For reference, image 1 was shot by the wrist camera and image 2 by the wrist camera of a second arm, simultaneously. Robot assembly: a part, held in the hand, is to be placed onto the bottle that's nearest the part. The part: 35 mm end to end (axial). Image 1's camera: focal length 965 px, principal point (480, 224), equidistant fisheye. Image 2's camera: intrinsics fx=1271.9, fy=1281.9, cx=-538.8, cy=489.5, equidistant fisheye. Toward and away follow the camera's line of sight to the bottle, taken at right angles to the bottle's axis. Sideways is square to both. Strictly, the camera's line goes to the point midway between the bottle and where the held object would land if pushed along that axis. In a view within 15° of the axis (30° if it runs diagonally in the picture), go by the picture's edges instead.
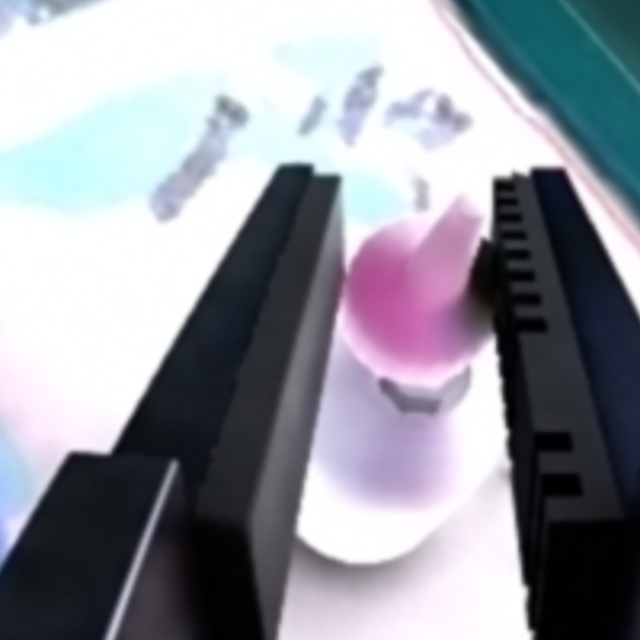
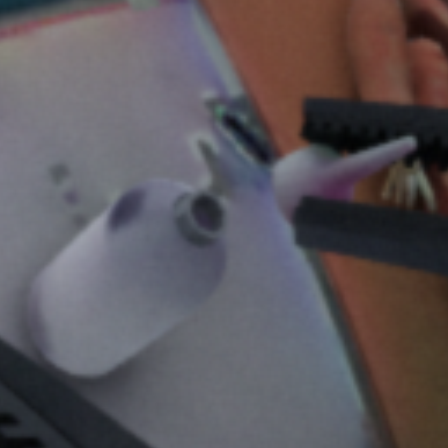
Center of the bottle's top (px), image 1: (425, 357)
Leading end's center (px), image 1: (414, 310)
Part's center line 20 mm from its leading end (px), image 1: (440, 257)
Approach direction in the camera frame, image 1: [-0.16, 0.52, 0.84]
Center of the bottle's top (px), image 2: (207, 213)
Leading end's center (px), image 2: (295, 195)
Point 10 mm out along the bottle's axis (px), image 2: (229, 197)
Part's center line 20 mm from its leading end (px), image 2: (361, 166)
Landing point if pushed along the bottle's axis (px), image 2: (230, 239)
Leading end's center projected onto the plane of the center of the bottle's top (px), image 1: (393, 402)
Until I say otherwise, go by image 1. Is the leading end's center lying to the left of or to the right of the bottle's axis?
Left
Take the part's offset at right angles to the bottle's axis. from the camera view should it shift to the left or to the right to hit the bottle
to the right
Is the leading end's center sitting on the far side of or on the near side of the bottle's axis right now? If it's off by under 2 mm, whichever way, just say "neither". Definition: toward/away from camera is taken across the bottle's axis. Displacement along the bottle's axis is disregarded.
Near side
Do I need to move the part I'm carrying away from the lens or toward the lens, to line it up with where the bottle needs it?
I need to move it away from the lens.
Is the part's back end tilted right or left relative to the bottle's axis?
Right
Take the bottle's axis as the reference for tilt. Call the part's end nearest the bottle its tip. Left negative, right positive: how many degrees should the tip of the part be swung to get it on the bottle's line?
4°
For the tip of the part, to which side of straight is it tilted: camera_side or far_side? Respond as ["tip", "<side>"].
["tip", "far_side"]
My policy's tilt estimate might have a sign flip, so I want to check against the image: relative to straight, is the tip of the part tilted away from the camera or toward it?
The tip is tilted away from the camera.
